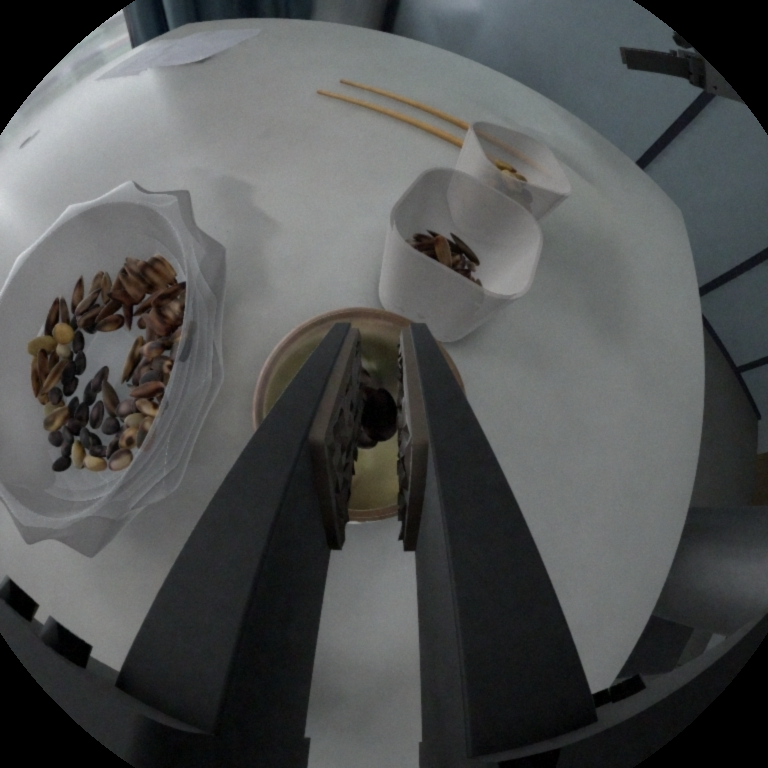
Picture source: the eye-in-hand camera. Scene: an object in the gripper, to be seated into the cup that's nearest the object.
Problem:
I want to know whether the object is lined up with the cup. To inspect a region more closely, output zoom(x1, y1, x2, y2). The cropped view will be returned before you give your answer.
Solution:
zoom(200, 270, 570, 640)
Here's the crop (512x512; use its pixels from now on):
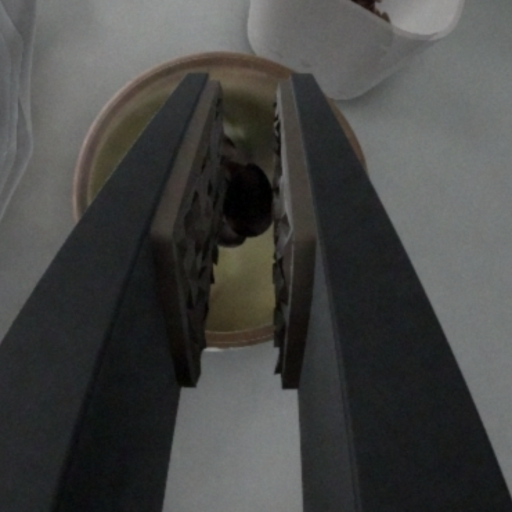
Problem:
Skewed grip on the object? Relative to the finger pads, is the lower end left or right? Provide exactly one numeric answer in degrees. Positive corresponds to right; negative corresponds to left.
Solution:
-3.8
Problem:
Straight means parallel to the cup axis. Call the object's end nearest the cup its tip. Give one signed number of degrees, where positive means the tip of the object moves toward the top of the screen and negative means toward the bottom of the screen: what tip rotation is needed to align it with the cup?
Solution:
-9.3
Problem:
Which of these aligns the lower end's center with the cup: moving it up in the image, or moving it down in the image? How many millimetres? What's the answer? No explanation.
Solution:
2.2 mm up
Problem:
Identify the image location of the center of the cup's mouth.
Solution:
(227, 191)
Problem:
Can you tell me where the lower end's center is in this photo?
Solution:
(249, 200)
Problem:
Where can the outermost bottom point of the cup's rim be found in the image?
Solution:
(226, 337)
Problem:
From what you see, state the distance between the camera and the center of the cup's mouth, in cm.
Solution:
9.1 cm
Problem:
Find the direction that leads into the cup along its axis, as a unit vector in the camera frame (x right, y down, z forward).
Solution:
[-0.16, 0.23, 0.96]
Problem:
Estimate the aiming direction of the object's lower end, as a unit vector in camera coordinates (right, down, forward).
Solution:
[-0.05, 0.07, 1.00]
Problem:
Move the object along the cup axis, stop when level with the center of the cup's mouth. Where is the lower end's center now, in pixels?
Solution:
(247, 202)
